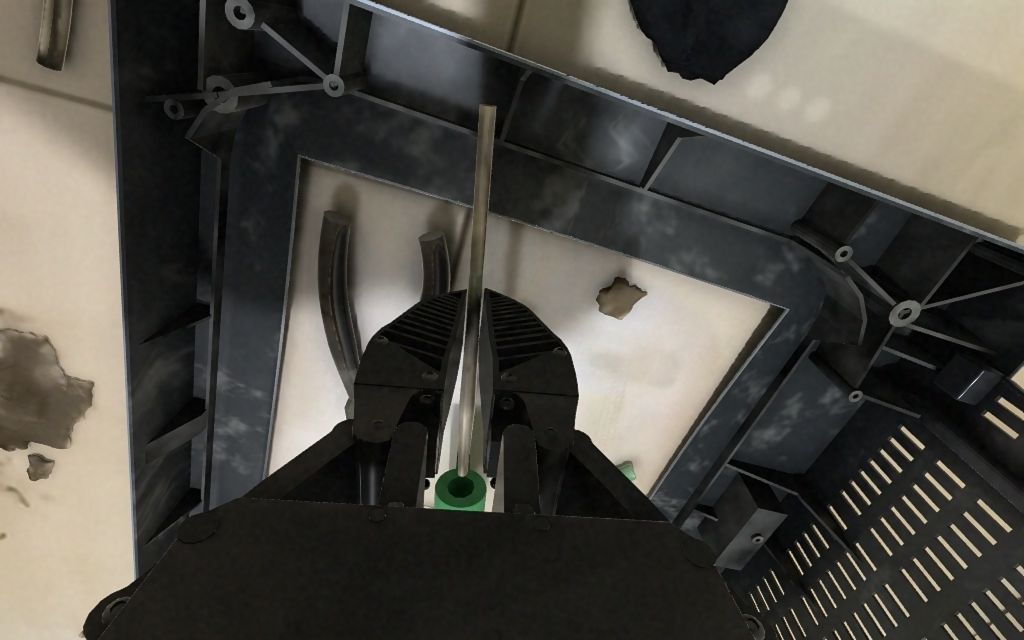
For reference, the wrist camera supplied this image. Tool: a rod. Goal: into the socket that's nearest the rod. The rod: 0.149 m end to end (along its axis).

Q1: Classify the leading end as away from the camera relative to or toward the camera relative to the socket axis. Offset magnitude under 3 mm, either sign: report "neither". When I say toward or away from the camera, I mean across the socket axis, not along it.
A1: away
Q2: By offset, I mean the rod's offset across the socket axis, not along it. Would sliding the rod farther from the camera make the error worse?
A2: Yes
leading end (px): [462, 473]
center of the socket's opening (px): [461, 487]
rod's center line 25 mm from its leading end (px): [465, 429]
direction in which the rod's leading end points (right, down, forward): [-0.10, 0.87, 0.48]
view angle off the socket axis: 42°
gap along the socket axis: 0.5 mm
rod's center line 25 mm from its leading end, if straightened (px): [465, 429]
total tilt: 0°
